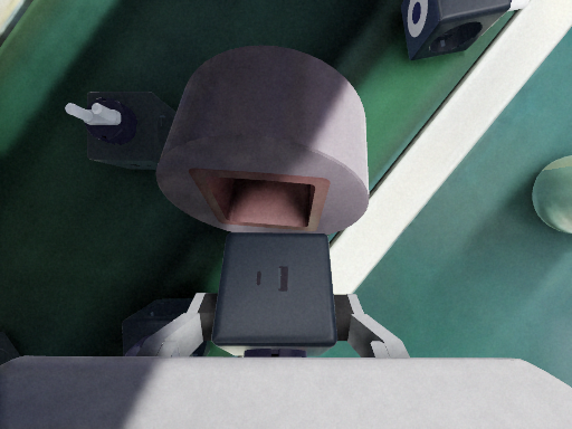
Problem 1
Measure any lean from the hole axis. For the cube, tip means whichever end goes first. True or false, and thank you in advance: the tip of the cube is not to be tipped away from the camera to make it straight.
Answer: True
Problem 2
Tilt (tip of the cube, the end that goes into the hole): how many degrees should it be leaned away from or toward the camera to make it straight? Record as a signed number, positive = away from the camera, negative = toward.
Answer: -8°
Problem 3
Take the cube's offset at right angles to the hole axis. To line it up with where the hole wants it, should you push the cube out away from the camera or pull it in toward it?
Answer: Pull in
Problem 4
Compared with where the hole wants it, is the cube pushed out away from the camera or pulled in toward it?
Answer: Pushed out
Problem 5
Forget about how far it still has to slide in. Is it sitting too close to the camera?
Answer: No
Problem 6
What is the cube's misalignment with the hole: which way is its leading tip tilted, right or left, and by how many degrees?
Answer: Left, 4 degrees
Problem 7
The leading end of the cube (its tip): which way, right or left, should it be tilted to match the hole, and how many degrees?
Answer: Right, 4°
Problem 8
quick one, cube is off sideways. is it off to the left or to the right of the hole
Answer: to the right
